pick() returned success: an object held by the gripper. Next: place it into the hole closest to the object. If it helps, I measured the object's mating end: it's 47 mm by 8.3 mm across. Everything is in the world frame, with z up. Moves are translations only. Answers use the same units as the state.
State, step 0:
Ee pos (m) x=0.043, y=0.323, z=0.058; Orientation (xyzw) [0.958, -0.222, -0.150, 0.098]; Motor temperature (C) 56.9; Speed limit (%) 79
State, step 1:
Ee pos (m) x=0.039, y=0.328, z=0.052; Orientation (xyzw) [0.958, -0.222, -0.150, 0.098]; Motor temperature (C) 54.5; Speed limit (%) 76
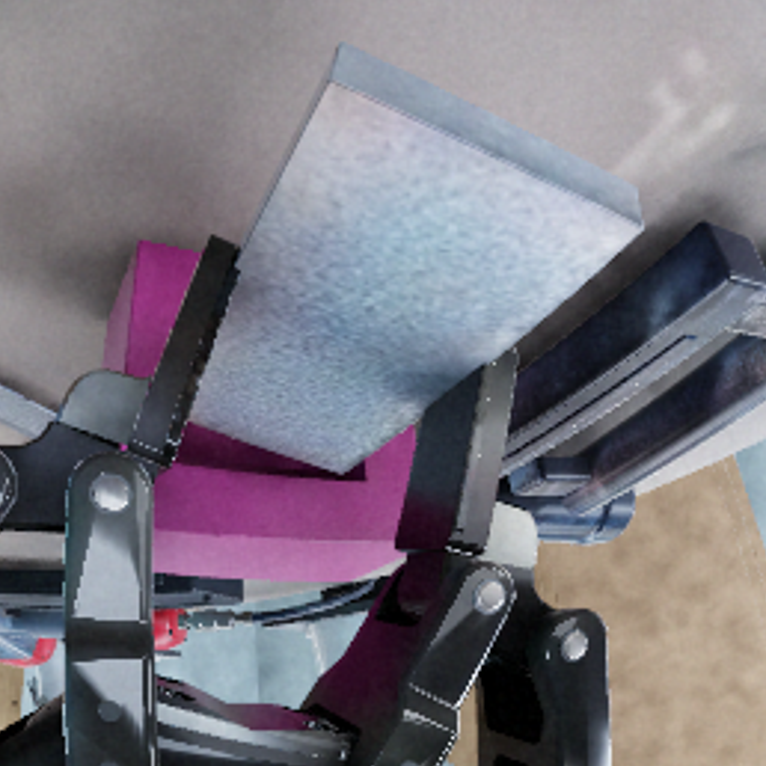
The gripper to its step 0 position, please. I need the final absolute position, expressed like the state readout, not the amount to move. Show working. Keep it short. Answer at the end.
Now at x=0.039, y=0.328, z=0.052
Move by x=0.004, y=-0.005, z=0.006
x: 0.039 + 0.004 = 0.043
y: 0.328 - 0.005 = 0.323
z: 0.052 + 0.006 = 0.058
Answer: x=0.043, y=0.323, z=0.058

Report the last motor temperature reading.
54.5 C
